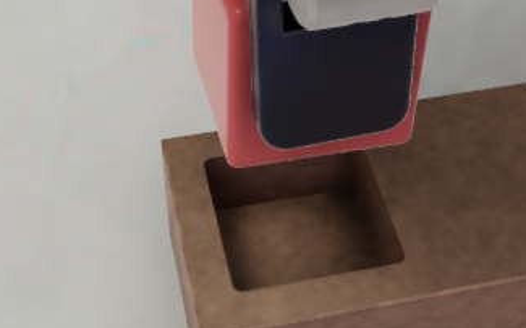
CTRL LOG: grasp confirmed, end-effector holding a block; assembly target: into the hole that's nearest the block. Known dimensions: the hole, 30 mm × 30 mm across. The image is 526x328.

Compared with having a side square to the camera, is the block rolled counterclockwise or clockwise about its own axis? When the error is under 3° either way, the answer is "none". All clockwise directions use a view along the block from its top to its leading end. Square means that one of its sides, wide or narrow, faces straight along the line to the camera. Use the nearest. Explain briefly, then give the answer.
Across its leading end, its midline runs from (208, 111) to (382, 87)
Square to the camera, that would run from (207, 92) to (387, 105)
So it's rolled about 18° counterclockwise
=> counterclockwise

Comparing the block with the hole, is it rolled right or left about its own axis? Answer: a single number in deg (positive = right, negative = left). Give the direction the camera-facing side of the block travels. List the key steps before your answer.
Across its leading end, its midline runs from (208, 111) to (382, 87)
Matched to the hole, that would run from (208, 109) to (382, 88)
So it's rolled about 2° right
=> 2

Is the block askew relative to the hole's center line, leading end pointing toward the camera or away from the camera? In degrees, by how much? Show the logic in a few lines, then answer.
Leading end at (297, 99)
10 mm back along its center line: (300, 50)
If it were straight, that would be at (299, 53)
The difference has a component of 4.0 px away from the camera
At about 4.37 px/mm, that's 4.0 / 4.37 = 0.9 mm
Its top leans asin(0.9 / 10) = 5° that way, so its leading end points toward the camera
=> toward, 5°

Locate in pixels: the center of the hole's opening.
(300, 208)

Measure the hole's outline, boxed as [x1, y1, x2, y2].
[202, 134, 407, 293]

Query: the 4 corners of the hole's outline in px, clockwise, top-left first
(202, 159), (358, 134), (407, 261), (234, 293)

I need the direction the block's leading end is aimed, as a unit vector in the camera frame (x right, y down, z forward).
[-0.04, 0.75, 0.66]

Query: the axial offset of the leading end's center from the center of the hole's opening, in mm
24.1 mm

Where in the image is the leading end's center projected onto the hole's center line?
(305, 114)

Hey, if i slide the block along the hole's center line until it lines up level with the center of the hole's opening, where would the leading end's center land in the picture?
(292, 193)
